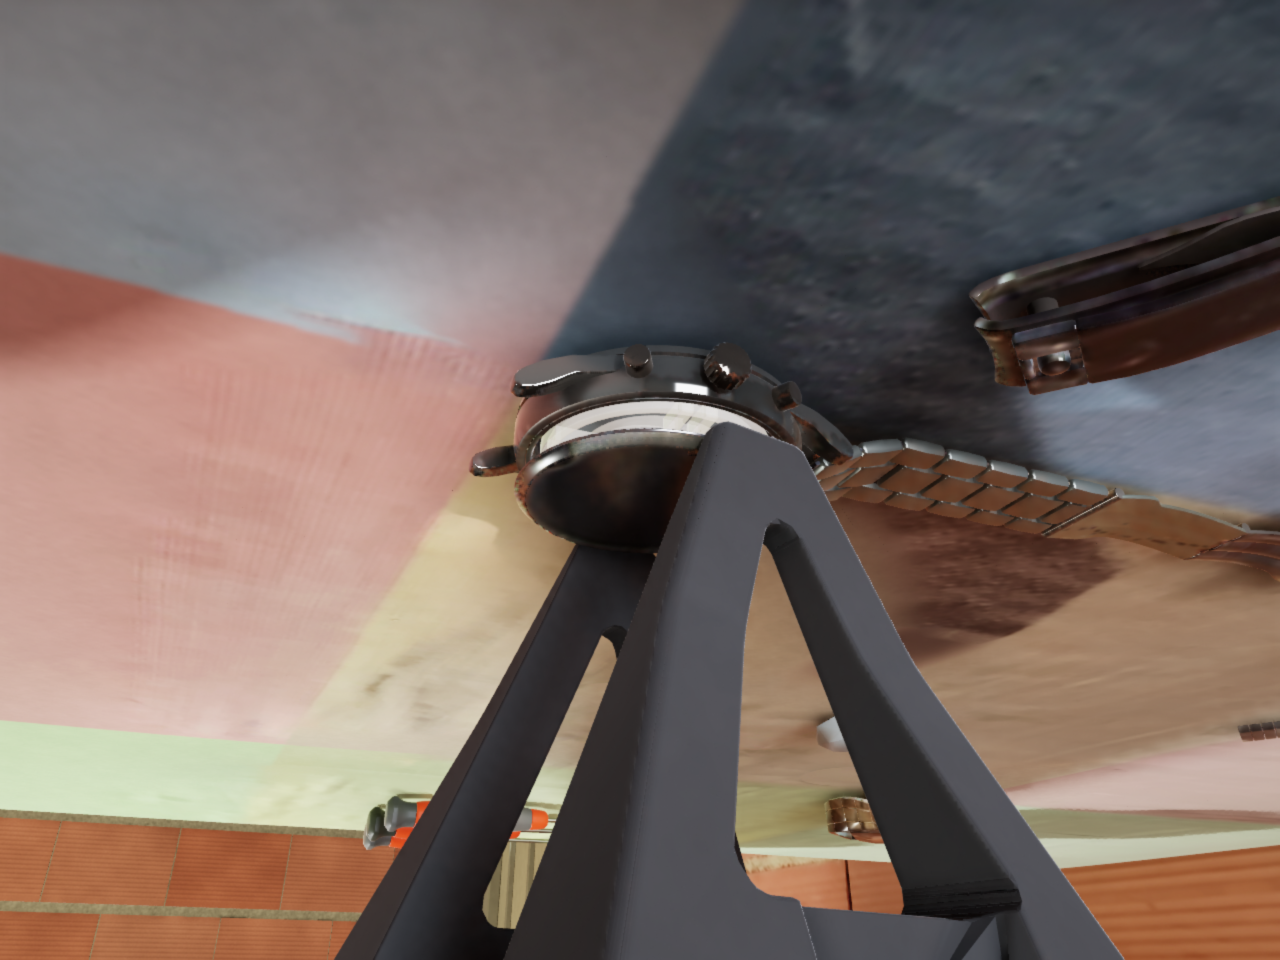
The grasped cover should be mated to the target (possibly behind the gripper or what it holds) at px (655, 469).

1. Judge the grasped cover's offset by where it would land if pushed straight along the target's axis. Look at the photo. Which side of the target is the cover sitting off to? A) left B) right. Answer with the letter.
A
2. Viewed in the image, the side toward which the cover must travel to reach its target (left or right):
Right
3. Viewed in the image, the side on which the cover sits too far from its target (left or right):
Left
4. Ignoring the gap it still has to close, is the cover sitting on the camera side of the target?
Yes
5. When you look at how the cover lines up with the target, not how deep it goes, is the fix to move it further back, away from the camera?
Yes
